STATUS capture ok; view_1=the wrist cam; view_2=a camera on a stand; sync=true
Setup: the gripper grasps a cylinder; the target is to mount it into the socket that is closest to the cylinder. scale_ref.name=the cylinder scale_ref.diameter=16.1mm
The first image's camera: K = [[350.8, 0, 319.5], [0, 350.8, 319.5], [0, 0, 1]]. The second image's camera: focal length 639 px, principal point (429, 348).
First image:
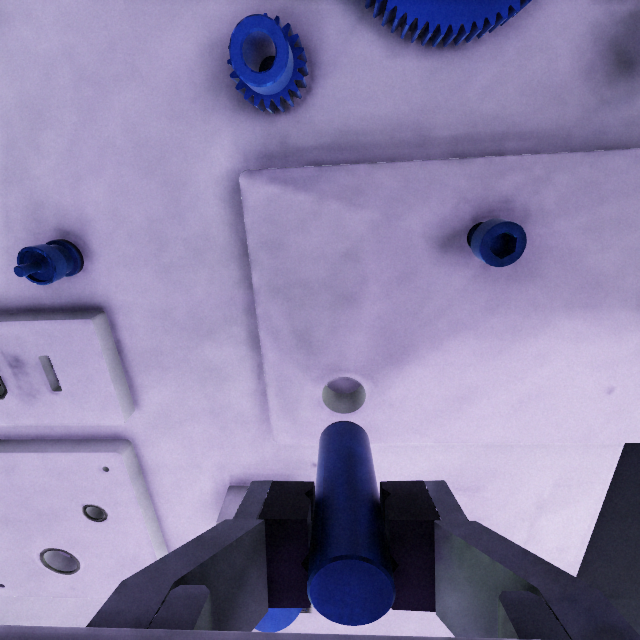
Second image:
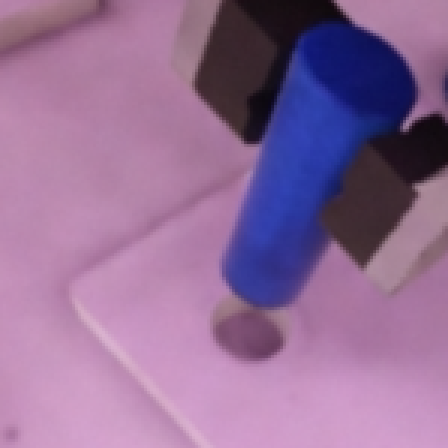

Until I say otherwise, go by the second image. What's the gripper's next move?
Tilt the cylinder's tail end 7 deg to the left and 8 deg nearer to the camera, pivoting on its leading end. Then push it straight in.
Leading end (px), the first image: (344, 443)
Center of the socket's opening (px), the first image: (343, 395)
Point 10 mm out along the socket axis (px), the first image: (344, 412)
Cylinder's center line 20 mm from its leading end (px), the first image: (346, 485)
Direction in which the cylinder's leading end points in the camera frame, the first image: [0.05, -0.21, 0.98]
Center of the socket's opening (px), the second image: (252, 323)
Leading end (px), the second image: (264, 271)
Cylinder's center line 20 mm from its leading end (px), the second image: (294, 207)
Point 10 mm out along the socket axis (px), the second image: (255, 306)
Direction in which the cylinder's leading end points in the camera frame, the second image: [-0.45, 0.42, 0.79]
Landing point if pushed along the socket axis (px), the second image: (253, 322)
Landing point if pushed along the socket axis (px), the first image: (343, 394)
